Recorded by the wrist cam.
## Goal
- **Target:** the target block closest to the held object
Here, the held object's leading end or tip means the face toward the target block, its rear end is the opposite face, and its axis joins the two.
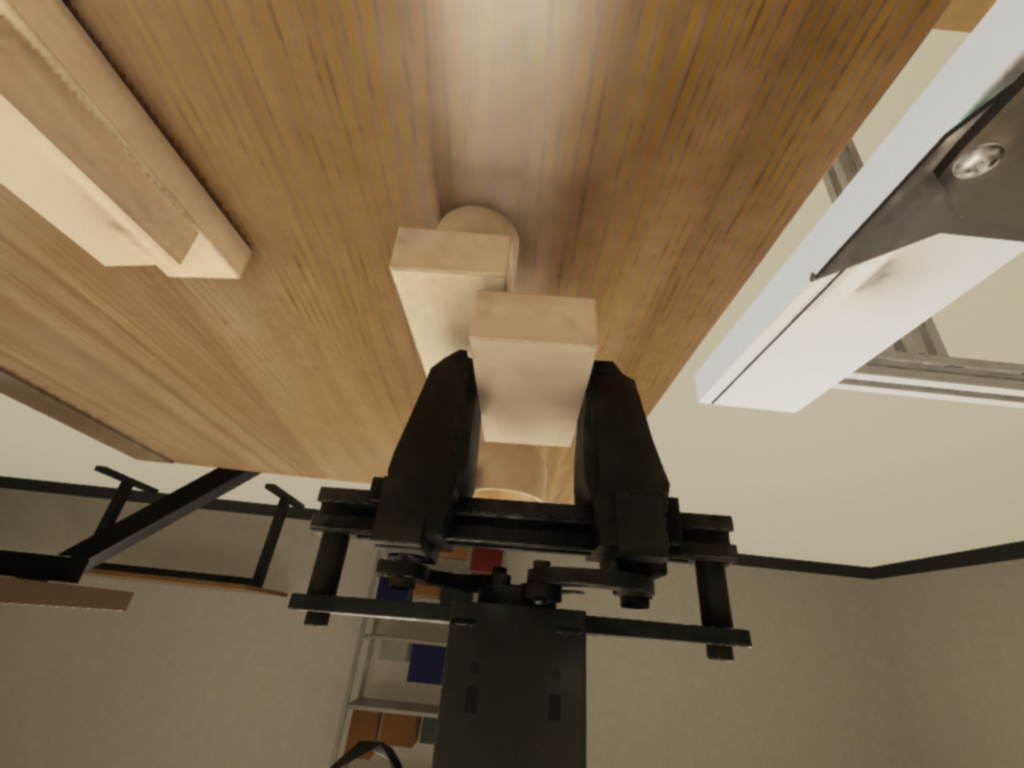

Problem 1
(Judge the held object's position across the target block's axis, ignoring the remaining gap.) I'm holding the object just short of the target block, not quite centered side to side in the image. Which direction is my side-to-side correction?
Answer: Leftward.
